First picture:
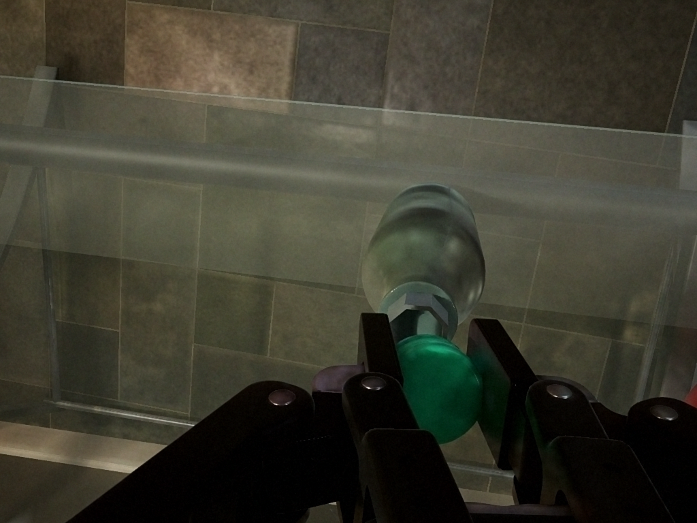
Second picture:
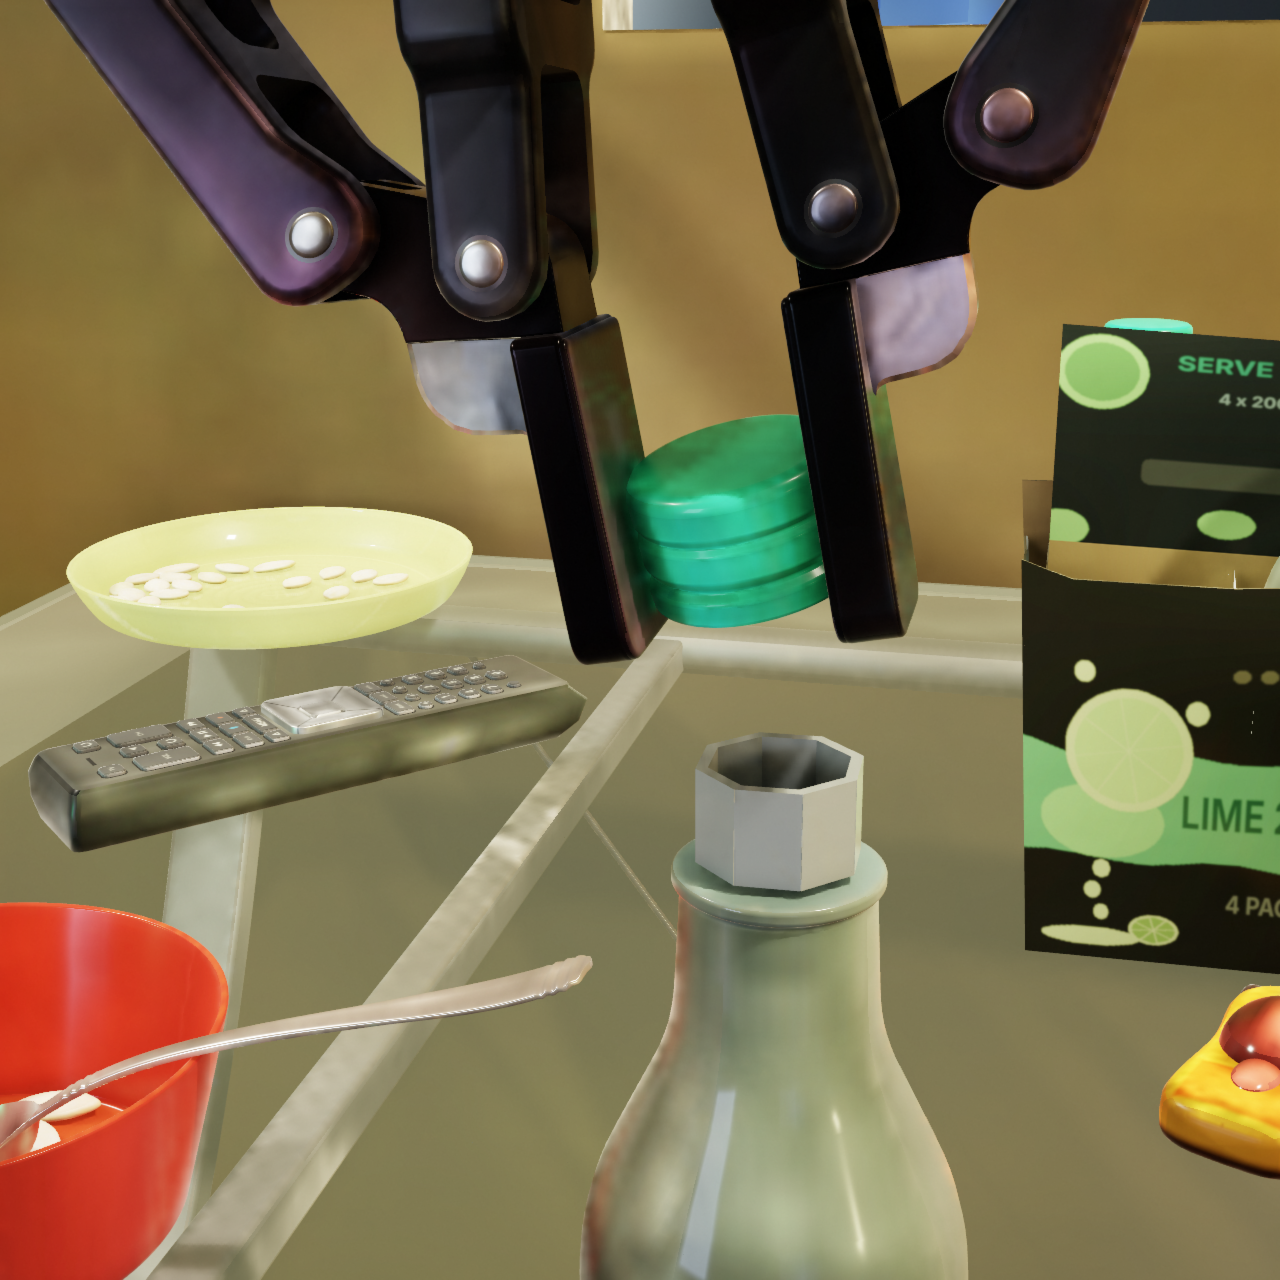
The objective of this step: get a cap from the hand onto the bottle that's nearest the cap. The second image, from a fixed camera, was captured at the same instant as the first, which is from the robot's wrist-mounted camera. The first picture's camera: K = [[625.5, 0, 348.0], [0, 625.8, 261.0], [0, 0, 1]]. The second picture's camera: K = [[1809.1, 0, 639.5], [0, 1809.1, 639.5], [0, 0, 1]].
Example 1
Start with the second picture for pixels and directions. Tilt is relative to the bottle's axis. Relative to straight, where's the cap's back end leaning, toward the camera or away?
It's leaning toward the camera.
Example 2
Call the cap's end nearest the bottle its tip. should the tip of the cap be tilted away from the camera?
no
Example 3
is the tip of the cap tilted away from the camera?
yes
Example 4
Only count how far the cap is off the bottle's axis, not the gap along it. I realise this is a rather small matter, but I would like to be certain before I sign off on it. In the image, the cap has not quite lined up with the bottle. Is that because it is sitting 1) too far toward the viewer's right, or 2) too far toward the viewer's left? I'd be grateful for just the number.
2
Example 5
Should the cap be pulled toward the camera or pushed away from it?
pulled
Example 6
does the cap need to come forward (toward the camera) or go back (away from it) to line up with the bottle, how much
forward, 4.6 mm
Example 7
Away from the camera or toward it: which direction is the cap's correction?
Toward the camera.
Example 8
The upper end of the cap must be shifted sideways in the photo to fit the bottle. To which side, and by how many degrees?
Right, 14°
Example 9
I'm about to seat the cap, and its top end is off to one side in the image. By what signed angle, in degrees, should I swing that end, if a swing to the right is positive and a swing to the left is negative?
14°
